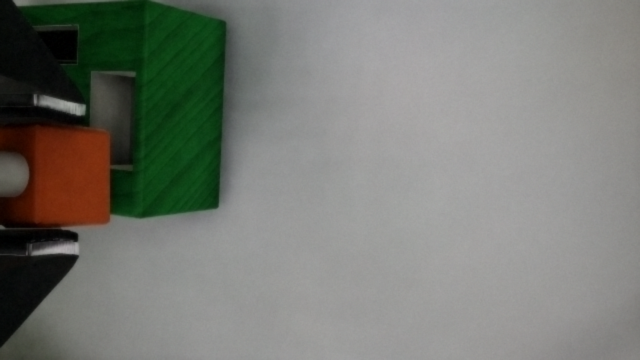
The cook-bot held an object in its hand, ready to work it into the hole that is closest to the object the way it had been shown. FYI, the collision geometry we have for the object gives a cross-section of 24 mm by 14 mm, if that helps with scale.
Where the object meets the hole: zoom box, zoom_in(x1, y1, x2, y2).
zoom_in(0, 0, 320, 320)
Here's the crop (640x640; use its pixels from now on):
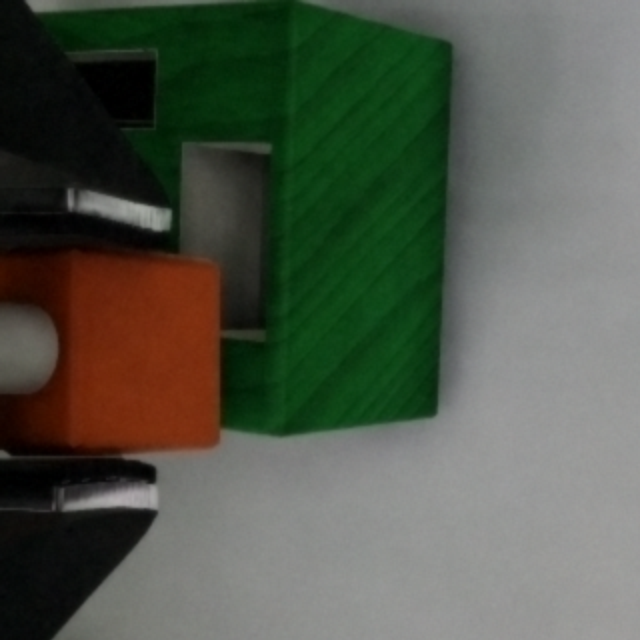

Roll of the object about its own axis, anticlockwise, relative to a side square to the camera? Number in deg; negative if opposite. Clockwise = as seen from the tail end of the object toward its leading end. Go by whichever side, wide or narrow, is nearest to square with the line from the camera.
4

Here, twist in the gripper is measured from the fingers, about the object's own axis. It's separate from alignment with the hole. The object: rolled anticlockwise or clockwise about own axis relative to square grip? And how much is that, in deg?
anticlockwise, 3°

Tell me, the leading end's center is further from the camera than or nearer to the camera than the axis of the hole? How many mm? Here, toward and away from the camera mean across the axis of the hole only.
nearer, 3.3 mm

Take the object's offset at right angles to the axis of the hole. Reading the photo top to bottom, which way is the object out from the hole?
Toward the bottom

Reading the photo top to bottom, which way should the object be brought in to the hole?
Toward the top

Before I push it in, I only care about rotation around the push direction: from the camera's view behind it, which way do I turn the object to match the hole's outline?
Clockwise

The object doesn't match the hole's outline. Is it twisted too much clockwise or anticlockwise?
anticlockwise
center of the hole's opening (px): (218, 240)
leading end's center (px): (189, 356)
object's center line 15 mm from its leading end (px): (94, 352)
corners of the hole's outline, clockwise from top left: (176, 139), (268, 140), (262, 344), (171, 335)
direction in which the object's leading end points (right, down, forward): [0.45, 0.03, 0.89]
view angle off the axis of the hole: 45°
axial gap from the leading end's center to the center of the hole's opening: 8.6 mm
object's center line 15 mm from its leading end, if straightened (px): (92, 362)
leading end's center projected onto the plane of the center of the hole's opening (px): (238, 354)
